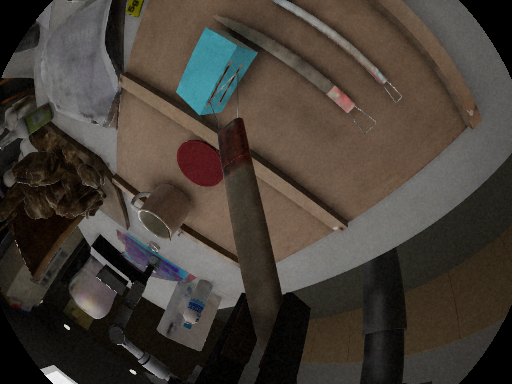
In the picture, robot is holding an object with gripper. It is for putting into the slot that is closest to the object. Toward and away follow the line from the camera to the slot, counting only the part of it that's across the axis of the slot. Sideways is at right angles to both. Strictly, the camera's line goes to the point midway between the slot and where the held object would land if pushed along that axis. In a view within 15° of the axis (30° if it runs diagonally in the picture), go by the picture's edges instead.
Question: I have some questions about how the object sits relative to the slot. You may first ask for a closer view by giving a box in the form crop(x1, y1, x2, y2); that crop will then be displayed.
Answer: crop(150, 20, 420, 290)
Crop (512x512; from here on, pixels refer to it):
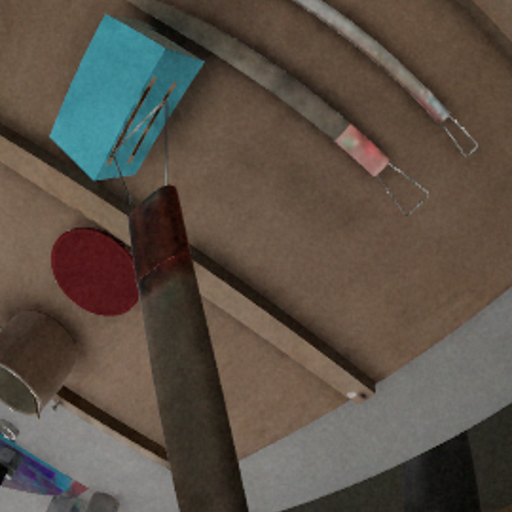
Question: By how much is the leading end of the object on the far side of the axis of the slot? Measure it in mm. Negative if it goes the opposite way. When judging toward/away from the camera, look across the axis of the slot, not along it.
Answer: -3
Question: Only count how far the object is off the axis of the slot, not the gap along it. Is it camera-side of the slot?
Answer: Yes.
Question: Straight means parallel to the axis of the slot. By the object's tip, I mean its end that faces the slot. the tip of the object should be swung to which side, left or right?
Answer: left
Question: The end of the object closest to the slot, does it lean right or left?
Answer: It leans right.
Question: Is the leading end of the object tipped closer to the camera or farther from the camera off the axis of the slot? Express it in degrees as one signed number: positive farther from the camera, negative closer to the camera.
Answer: 22
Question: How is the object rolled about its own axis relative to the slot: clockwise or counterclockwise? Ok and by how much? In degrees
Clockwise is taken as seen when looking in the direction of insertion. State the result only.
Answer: 5° clockwise
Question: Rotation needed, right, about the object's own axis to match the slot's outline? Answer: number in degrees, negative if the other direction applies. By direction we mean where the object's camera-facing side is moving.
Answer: -5
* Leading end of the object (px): [137, 126]
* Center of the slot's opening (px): [129, 123]
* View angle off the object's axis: 41°
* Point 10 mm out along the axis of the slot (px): [141, 133]
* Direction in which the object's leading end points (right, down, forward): [-0.21, -0.94, 0.27]
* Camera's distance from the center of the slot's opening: 18.9 cm
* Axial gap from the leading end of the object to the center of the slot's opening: 7 mm
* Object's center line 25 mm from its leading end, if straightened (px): [172, 155]
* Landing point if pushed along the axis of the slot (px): [128, 118]
